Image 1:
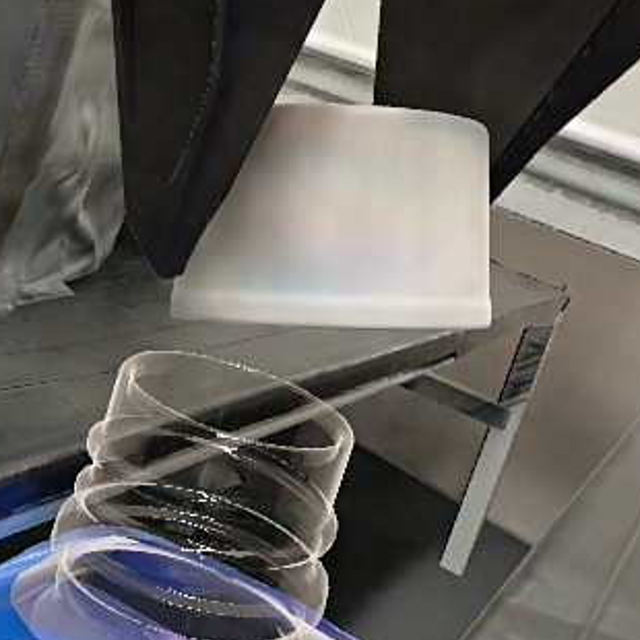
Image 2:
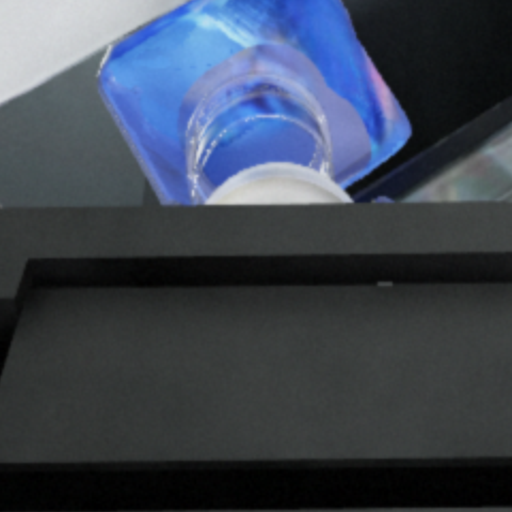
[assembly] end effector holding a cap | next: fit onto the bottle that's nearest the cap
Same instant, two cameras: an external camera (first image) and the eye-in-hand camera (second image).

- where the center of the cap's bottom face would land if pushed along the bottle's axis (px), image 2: (271, 233)
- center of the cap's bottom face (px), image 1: (330, 321)
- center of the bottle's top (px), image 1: (239, 396)

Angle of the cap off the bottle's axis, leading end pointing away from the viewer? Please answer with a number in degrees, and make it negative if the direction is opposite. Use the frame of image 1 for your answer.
-9.9
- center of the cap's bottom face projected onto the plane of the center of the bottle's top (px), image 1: (292, 430)
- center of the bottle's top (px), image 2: (264, 187)
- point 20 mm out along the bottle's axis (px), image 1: (286, 257)

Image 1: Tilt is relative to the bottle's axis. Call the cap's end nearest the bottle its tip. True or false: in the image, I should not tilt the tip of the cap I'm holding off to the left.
False

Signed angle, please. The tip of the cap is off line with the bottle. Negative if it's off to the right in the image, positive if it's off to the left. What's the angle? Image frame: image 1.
-16.9°

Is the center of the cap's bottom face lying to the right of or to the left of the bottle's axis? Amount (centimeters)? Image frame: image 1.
0.81 cm right

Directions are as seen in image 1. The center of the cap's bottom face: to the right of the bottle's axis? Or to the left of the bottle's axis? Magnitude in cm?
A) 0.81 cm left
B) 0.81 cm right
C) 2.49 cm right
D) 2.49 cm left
B
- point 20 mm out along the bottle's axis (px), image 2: (274, 232)
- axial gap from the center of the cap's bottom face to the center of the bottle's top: 1.53 cm
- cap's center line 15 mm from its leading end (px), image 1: (334, 203)

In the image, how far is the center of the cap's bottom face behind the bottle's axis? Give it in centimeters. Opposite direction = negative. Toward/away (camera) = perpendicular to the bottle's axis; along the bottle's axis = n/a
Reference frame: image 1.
-0.65

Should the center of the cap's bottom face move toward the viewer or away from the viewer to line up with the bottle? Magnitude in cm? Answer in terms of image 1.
0.65 cm away
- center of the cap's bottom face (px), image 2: (280, 271)
